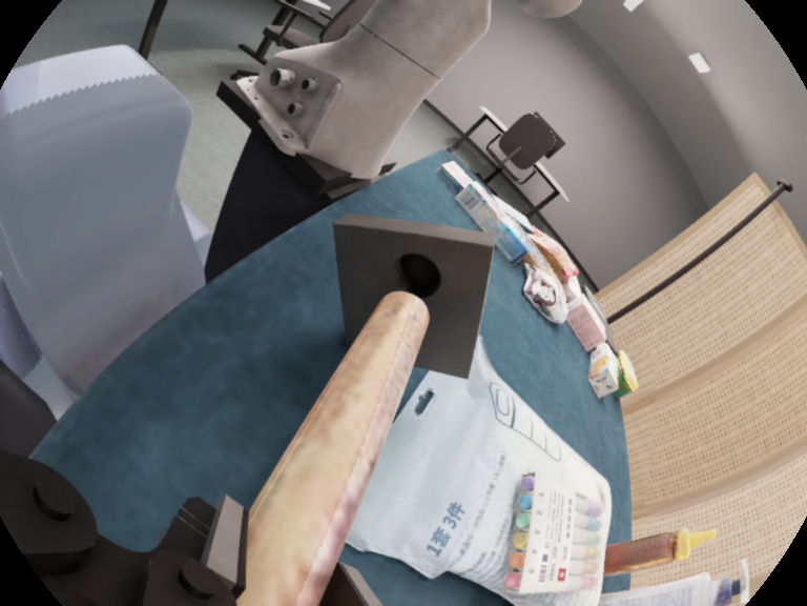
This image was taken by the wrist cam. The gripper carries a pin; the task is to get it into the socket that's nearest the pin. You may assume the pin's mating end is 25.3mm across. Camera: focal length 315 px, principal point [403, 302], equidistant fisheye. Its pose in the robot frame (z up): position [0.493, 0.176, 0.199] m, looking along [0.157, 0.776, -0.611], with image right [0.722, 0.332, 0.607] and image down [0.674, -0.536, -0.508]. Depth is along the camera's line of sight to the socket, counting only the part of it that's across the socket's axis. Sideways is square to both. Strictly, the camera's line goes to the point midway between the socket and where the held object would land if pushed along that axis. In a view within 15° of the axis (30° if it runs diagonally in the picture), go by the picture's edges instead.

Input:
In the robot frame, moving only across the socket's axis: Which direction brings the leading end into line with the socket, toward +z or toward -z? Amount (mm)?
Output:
+z, 3.8 mm

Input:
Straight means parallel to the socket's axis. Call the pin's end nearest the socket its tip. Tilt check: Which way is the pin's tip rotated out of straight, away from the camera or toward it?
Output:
The tip is rotated 5° away from the camera.

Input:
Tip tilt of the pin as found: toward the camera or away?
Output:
As found, the tip is tilted 5° away from the camera.

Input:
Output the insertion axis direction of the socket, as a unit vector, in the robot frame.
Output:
[0.00, 1.00, 0.00]

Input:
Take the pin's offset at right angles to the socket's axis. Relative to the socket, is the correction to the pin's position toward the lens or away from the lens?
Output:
Toward the lens

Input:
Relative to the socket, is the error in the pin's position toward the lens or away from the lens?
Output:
Away from the lens

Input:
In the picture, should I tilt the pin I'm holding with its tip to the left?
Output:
No

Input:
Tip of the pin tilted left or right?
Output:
Left

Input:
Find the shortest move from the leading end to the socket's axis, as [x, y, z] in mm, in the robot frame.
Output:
[-5.7, 0.0, 3.8]

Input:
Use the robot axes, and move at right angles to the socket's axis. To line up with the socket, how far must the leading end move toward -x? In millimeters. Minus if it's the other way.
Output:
5.7

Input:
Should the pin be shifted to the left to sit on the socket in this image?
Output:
Yes

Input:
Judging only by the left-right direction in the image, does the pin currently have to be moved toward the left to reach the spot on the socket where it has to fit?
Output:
Yes

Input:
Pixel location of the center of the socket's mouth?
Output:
[416, 276]

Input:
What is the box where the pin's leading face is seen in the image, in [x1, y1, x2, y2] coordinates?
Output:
[380, 289, 429, 333]

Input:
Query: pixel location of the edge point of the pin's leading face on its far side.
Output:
[394, 329]

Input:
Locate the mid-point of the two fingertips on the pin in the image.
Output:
[272, 573]

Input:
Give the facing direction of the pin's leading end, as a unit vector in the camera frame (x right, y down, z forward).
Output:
[0.26, -0.49, 0.83]

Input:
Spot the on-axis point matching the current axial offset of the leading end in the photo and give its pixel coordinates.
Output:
[400, 300]

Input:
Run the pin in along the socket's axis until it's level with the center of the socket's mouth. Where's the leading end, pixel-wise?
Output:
[419, 287]
